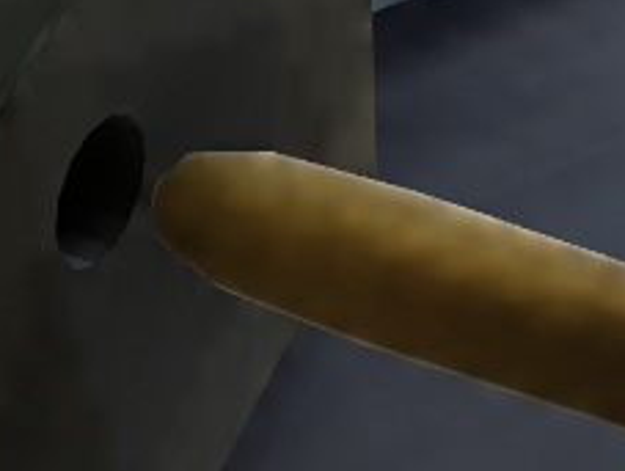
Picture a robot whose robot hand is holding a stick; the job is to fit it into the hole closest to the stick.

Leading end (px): (160, 192)
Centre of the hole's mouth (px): (102, 193)
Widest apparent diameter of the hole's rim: 161 px
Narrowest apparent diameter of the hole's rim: 75 px
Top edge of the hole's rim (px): (129, 114)
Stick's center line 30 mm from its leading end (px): (488, 302)
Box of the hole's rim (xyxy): [55, 114, 144, 269]
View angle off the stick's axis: 64.6 deg
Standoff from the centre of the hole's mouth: 7 mm
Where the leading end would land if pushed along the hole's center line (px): (99, 172)
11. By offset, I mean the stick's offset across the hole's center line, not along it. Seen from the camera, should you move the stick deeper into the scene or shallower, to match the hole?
Deeper
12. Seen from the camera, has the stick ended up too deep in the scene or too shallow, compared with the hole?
Too shallow
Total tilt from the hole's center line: 0.8 deg
